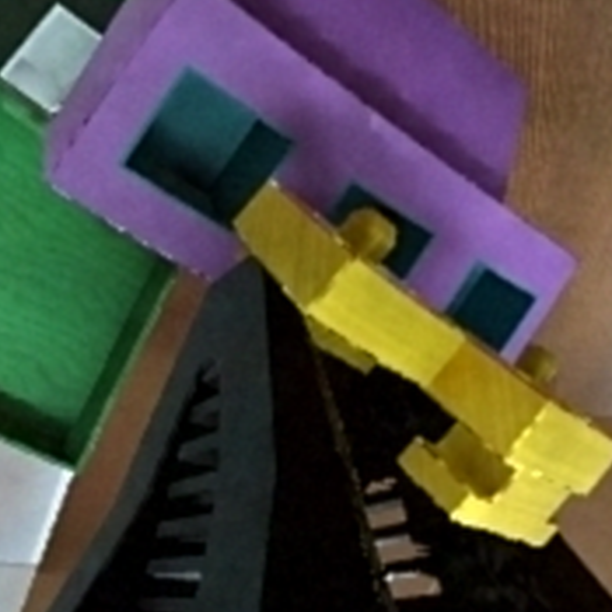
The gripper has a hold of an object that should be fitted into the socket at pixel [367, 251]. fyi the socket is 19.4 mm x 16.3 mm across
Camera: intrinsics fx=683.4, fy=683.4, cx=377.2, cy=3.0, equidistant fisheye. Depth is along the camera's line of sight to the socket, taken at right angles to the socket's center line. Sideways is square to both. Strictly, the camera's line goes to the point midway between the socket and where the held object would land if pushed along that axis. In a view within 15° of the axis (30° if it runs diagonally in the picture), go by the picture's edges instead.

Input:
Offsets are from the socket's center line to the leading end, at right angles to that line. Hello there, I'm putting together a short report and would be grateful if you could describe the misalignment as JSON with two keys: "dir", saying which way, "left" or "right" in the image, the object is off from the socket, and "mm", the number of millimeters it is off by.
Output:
{"dir": "left", "mm": 7.6}

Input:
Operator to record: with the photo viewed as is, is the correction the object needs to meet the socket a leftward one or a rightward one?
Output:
Rightward

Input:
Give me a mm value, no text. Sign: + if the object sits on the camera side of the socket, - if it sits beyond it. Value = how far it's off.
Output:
11.0

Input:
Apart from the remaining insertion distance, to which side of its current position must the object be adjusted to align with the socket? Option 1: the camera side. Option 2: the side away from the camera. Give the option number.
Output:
2

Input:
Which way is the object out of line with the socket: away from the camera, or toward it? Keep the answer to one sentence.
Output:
It is out of line toward the camera.

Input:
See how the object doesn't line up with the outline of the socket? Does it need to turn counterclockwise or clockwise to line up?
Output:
counterclockwise

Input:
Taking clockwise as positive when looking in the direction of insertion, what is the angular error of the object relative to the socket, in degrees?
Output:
7°
